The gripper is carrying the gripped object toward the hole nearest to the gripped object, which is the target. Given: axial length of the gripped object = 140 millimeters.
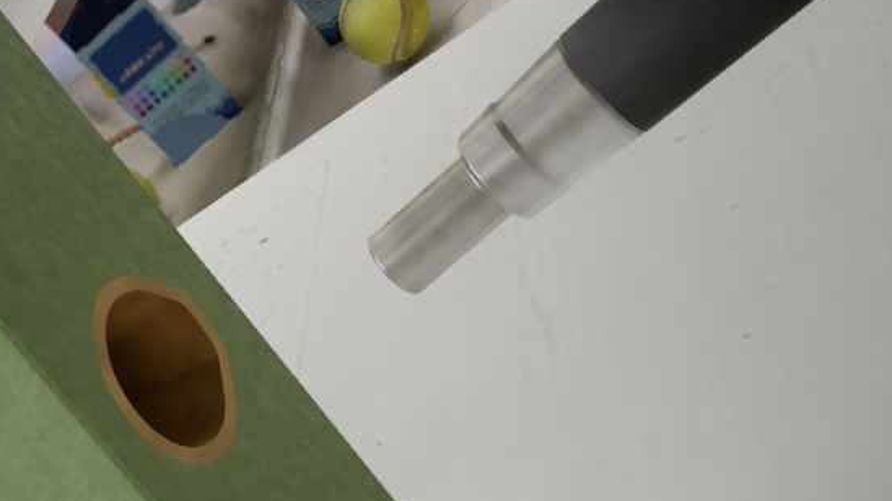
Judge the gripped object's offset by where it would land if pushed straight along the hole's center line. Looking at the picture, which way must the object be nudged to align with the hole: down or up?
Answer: Up
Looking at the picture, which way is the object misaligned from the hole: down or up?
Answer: Down
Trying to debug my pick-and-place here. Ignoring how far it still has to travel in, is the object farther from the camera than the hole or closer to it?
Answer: Farther
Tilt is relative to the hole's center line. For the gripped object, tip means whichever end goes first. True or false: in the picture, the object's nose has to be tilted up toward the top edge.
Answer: True
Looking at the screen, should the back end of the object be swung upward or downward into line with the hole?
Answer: downward
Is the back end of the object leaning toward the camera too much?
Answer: No
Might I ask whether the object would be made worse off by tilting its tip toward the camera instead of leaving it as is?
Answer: Yes
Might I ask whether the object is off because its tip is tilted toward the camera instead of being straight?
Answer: Yes
